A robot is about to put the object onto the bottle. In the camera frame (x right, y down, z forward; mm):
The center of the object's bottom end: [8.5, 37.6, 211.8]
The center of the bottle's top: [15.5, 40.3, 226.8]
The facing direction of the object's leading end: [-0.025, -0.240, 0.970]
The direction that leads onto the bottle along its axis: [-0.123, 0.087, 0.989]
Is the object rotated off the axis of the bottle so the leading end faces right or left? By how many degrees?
Right, 5°
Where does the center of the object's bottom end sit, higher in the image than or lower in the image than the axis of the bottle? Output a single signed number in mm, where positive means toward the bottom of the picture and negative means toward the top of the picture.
-1
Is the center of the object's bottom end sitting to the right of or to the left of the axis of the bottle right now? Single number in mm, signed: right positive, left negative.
-9
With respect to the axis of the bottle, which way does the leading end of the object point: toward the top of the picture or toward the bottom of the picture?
Up
